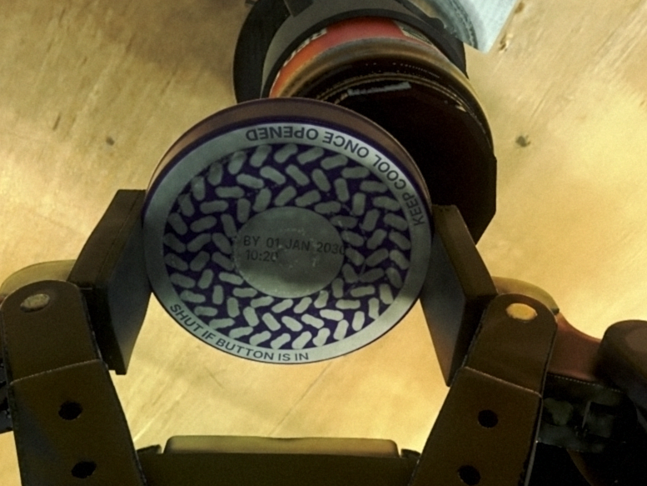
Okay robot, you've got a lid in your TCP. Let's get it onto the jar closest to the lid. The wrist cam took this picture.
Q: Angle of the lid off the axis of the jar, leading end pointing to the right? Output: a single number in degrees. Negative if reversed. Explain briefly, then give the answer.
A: Leading end at (289, 234)
10 mm back along its center line: (288, 259)
If it were straight, that would be at (288, 255)
The difference has a component of 0.7 px to the left
At about 4.62 px/mm, that's 0.7 / 4.62 = 0.2 mm
Its rear end leans asin(0.2 / 10) = 1° that way, so its leading end points to the right
Final answer: 1
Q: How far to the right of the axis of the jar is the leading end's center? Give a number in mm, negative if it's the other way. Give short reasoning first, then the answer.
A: Leading end at (289, 234), jar at (388, 199)
Gap along the axis ≈ 20.8 mm
Pushed straight on, it lands at (291, 197)
Its miss has a component of 95.7 px to the left
Scale that way ≈ 3.81 px/mm
Offset = 95.7 / 3.81 = 25.1 mm
Final answer: -25.1
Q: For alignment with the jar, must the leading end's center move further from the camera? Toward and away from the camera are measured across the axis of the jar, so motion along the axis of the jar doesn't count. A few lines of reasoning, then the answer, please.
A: Leading end at (289, 234), jar at (388, 199)
Gap along the axis ≈ 20.8 mm
Pushed straight on, it lands at (291, 197)
Its miss has a component of 14.5 px nearer to the camera
Scale that way ≈ 3.48 px/mm
Offset = 14.5 / 3.48 = 4.2 mm
Final answer: Yes
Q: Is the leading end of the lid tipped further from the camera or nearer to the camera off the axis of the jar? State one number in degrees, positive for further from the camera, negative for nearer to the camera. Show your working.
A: If it were straight, the lid would be seen about 28° from end-on
It's seen about 32° from end-on
Its rear end leans 32 - 28 = 4° further from the camera, so its leading end points nearer to the camera
Final answer: -4
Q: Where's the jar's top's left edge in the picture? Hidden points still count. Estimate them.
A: (276, 214)
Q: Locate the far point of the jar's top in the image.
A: (396, 293)
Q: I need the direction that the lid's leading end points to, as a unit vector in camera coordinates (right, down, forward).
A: [-0.05, -0.53, 0.84]
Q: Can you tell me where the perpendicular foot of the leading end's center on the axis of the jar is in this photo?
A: (399, 236)
